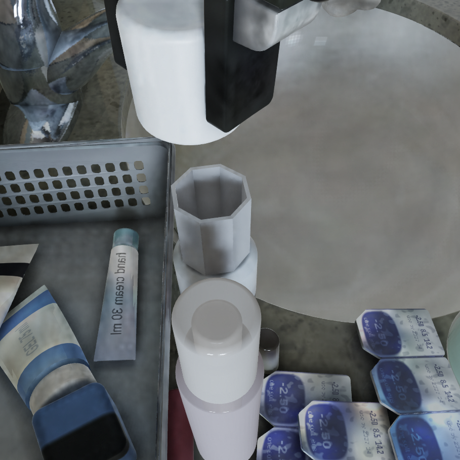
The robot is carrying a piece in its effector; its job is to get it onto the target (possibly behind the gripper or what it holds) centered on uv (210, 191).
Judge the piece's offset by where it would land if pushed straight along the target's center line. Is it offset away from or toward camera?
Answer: Away
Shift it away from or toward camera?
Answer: Toward
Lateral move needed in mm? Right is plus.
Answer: 4 mm
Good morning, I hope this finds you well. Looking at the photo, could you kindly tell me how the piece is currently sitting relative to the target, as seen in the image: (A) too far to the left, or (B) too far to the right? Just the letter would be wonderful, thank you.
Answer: A
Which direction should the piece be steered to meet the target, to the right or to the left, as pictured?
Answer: It should be steered to the right.
